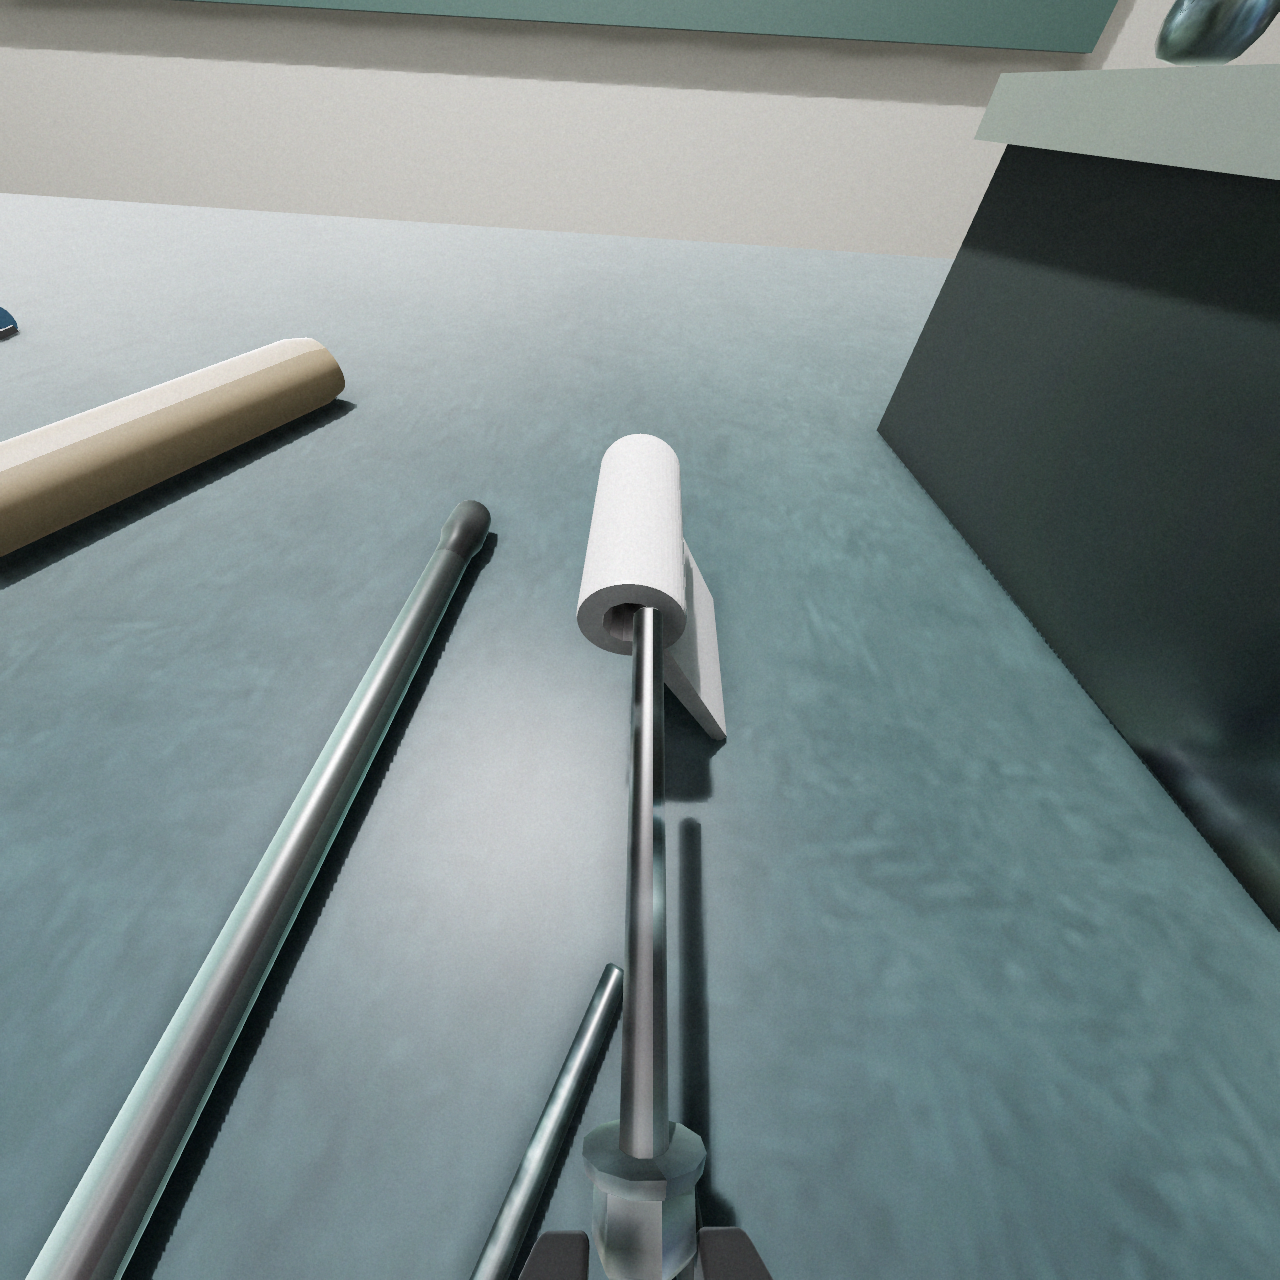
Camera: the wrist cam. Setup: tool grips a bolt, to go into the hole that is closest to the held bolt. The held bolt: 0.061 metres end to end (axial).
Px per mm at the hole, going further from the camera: 4.0
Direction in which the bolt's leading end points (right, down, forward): [0.02, -0.87, 0.48]
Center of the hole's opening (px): [631, 623]
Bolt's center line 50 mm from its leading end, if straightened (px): [633, 1106]
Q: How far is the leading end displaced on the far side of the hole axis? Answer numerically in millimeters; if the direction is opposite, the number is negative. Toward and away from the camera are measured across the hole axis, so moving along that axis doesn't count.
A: -7.2
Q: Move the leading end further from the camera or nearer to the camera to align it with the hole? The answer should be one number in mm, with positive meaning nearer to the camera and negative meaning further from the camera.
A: -7.2
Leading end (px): [648, 613]
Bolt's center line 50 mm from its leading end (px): [644, 1076]
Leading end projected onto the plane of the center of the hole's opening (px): [648, 592]
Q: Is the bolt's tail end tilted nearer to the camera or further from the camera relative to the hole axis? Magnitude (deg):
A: Further, 10°
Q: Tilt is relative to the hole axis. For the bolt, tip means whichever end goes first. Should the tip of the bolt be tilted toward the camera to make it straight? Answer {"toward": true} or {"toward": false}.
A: {"toward": false}
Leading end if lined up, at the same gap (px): [630, 643]
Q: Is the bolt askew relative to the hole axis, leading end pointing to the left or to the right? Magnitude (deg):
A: Left, 1°
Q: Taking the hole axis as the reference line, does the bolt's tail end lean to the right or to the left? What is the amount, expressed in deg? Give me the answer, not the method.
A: Right, 1°
